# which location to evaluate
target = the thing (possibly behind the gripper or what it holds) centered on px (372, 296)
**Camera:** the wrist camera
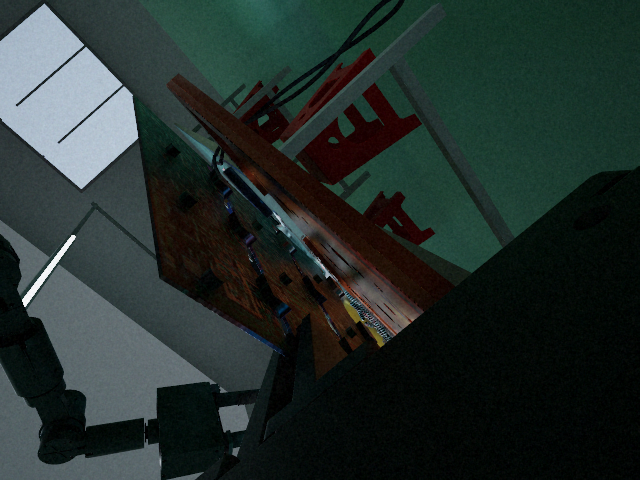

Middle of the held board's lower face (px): (304, 280)
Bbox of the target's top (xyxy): [188, 100, 529, 464]
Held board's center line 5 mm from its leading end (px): (297, 287)
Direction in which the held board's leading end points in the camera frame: [0.75, -0.66, -0.08]
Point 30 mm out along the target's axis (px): (327, 340)
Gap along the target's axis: 18.7 mm
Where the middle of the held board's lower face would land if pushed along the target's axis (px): (330, 255)
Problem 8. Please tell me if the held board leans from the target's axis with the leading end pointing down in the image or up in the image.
Down
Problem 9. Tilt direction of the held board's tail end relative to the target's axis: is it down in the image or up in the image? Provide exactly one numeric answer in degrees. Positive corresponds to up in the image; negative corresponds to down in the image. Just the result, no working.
3
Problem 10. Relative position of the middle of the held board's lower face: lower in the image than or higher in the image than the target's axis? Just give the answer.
Higher
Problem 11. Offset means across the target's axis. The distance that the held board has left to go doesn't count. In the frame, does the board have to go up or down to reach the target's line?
It has to go down in the frame.
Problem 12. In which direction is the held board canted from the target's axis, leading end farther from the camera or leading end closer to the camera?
Closer
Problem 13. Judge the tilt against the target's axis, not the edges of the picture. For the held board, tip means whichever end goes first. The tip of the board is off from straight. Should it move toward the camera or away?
away
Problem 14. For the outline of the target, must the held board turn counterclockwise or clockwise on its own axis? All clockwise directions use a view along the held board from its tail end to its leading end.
Clockwise
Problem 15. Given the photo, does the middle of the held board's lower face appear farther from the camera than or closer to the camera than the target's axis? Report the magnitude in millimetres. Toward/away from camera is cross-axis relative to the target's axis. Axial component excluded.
Unclear from this view: somewhere between 3.0 mm closer and 18.0 mm farther. I'd look again from closer, or from another side.
